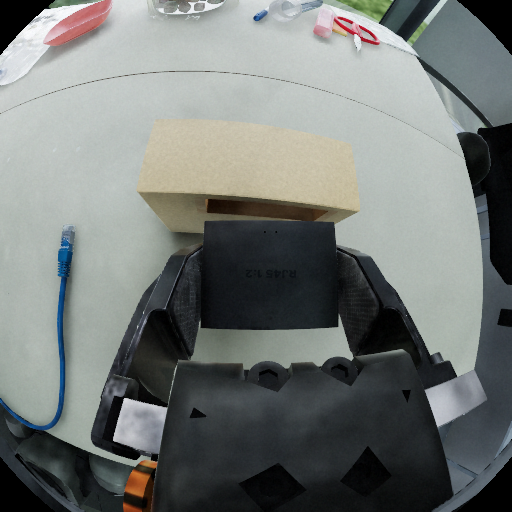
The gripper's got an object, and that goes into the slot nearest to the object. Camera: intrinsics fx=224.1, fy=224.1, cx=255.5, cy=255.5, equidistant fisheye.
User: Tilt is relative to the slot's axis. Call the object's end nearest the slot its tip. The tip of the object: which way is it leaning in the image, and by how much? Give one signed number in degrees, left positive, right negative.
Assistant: 2°

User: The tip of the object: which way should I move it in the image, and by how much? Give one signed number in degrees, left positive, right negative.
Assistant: -2°

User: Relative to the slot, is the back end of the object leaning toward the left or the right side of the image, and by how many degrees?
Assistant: Toward the right side, 2 degrees

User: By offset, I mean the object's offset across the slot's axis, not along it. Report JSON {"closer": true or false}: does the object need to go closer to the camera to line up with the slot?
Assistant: {"closer": false}

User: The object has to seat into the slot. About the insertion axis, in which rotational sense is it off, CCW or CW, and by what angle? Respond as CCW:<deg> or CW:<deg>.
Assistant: CCW:10

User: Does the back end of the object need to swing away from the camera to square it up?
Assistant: Yes

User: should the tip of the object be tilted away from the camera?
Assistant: no

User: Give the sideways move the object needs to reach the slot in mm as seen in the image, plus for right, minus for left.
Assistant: -2 mm

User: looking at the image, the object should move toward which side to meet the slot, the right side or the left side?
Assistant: the left side

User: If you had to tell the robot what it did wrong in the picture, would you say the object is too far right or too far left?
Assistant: I'd say it's too far right.
